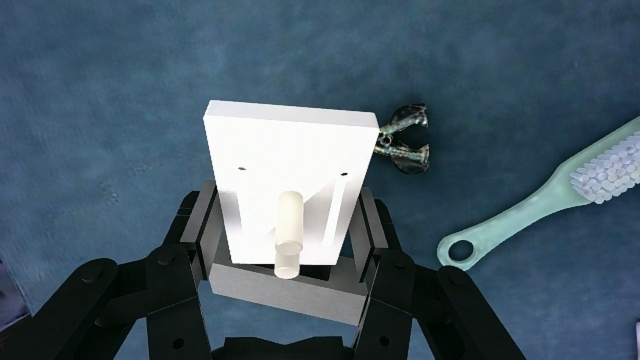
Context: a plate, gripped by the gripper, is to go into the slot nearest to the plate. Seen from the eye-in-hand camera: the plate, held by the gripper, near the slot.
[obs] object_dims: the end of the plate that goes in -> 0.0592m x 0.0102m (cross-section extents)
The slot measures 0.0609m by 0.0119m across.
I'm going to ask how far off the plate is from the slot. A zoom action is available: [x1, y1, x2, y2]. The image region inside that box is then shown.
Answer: [150, 40, 470, 360]
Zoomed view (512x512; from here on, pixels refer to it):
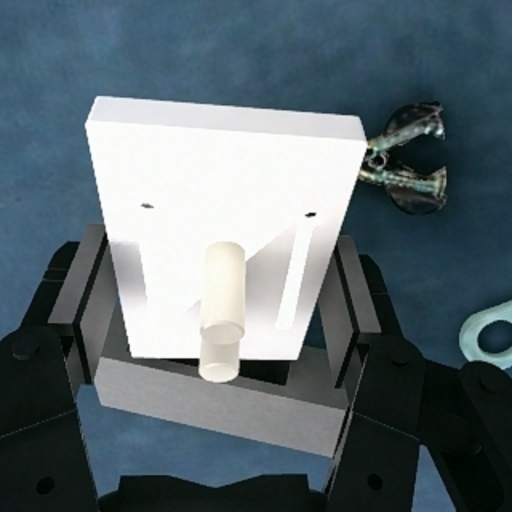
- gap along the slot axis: 5.6 mm
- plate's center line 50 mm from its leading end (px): (222, 260)
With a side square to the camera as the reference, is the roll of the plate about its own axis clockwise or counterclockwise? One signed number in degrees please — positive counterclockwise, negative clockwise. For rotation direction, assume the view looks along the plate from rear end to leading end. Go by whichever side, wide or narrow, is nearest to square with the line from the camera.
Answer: 1.3
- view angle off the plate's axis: 28.8°
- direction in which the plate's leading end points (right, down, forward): [-0.12, 0.69, 0.72]
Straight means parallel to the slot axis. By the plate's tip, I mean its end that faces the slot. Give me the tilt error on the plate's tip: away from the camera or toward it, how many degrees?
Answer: Away from the camera, 4.8°
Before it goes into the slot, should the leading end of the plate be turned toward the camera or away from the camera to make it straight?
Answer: toward
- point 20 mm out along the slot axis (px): (210, 322)
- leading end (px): (216, 346)
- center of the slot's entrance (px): (209, 354)
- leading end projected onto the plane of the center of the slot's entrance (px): (216, 354)
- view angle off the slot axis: 32.6°
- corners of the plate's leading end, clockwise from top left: (136, 332), (295, 335), (297, 360), (131, 357)
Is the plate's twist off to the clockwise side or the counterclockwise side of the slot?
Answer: counterclockwise
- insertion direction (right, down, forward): [-0.10, 0.74, 0.66]
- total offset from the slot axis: 2.4 mm
